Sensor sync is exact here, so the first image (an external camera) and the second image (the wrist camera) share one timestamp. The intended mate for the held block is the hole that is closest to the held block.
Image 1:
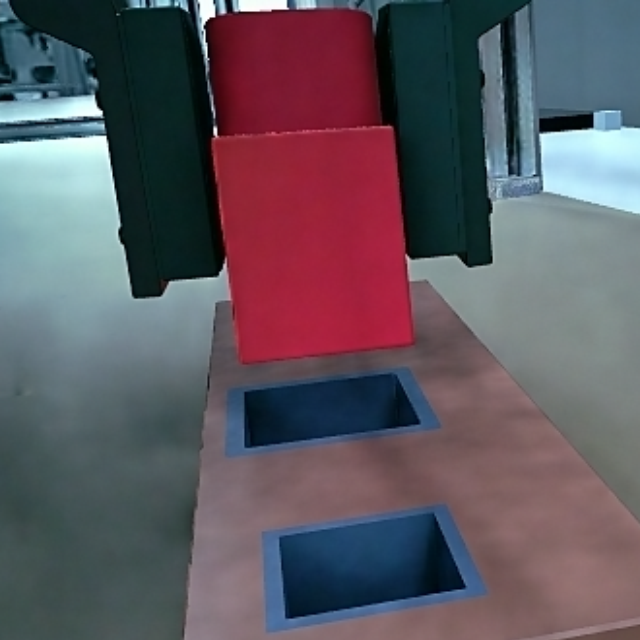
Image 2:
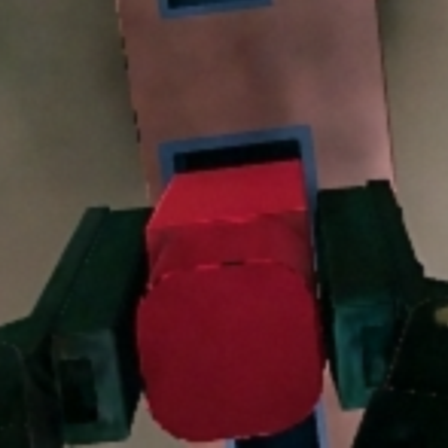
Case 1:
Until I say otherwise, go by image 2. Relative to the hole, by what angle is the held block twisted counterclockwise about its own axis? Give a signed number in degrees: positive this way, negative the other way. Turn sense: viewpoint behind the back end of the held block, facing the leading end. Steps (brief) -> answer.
Across its leading end, its midline runs from (180, 240) to (310, 224)
Matched to the hole, that would run from (180, 240) to (310, 223)
So it's rolled about 0°
=> 0
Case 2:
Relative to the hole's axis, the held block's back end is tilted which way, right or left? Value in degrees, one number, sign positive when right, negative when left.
-1
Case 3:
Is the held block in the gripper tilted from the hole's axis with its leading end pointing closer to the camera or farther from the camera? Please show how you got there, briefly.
Leading end at (245, 232)
50 mm back along its center line: (232, 328)
If it were straight, that would be at (235, 365)
The difference has a component of 35.8 px closer to the camera
At about 5.2 px/mm, that's 35.8 / 5.2 = 6.9 mm
Its back end leans asin(6.9 / 50) = 8° that way, so its leading end points farther from the camera
=> farther
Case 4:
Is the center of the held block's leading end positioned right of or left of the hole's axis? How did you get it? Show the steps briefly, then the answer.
Leading end at (245, 232), hole at (244, 206)
Gap along the axis ≈ 13.1 mm
Pushed straight in, it lands at (247, 208)
Its miss has a component of 3.2 px right
Scale that way ≈ 3.91 px/mm
Offset = 3.2 / 3.91 = 0.8 mm
=> right
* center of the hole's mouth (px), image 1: (327, 406)
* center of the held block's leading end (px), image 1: (323, 343)
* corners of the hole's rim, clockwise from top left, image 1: (243, 391), (395, 372), (421, 424), (244, 448)
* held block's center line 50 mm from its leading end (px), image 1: (293, 74)
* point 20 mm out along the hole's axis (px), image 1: (315, 308)
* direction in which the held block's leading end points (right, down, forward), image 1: [0.08, 0.98, 0.19]
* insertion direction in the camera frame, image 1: [0.05, 0.94, 0.33]
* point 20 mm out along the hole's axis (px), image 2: (241, 244)
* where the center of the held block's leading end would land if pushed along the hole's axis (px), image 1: (331, 407)
